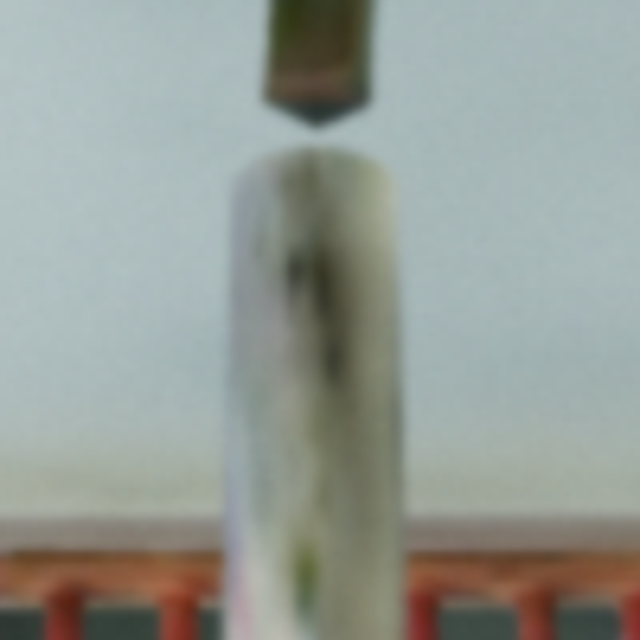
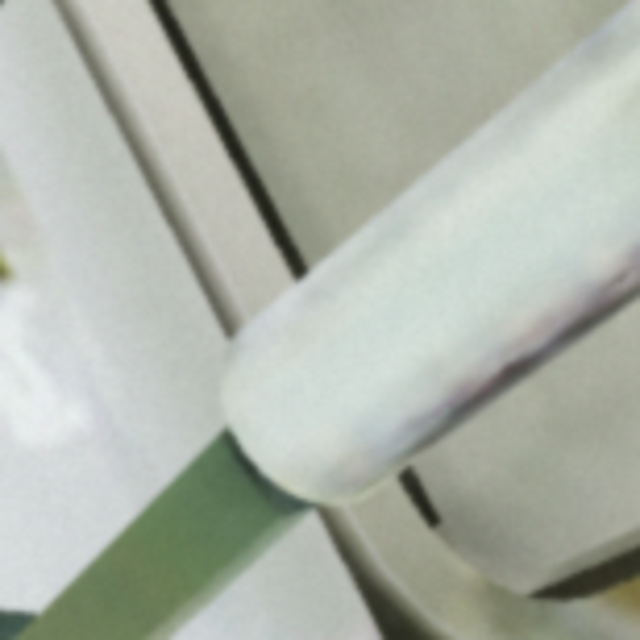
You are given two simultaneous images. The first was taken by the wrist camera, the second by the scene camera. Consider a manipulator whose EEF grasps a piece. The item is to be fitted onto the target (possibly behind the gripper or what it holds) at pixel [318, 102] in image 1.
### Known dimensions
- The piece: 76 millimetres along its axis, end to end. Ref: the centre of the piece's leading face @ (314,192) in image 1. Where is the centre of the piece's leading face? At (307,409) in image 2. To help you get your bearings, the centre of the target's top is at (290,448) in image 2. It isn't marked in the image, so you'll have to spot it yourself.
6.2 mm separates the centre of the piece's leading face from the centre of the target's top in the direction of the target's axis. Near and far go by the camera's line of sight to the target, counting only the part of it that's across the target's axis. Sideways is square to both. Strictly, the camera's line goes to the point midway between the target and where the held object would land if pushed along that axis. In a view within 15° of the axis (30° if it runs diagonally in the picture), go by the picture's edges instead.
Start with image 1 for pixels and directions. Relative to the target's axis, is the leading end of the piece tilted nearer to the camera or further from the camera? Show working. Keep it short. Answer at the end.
If it were straight, the piece would be seen about 62° from end-on
It's seen about 58° from end-on
Its rear end leans 62 - 58 = 4° nearer to the camera, so its leading end points further from the camera
Answer: Further
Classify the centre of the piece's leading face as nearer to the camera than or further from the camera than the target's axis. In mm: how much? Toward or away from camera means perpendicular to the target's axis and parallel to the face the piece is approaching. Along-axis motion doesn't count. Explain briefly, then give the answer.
Image 1: leading end at (314,192), target at (318,102)
Image 2: leading end at (307,409), target at (290,448)
Let g be the gap along the axis, d the offset away from image 1's camera, and s the offset to the right in image 1
s ≈ -0.2 mm
In image 1 it looks 6.8 mm out along the axis: 0.86 g + 0.51 d = 6.8
In image 2 it looks 2.2 mm out along the axis: 0.66 g - 0.71 d - 0.26 s = 2.2
Solving: g = 6.3 mm, d = 2.8 mm
Answer: Further, 2.8 mm
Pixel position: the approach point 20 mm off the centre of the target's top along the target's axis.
(314,347)
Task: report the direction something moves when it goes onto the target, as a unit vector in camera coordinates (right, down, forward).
[0.01, -0.98, 0.22]
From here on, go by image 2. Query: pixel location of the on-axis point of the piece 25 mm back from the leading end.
(576,199)
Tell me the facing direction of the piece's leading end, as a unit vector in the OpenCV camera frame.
[-0.62, 0.51, 0.60]
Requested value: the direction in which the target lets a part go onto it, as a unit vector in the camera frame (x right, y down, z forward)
[-0.56, 0.51, 0.65]
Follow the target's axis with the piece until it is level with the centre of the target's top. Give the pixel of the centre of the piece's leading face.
(255,454)
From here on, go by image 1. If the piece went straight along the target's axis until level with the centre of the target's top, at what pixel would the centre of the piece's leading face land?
(315,120)
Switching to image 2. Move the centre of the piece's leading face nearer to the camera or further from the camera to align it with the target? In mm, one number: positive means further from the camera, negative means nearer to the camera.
2.5
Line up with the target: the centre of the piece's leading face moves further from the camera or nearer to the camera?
Further
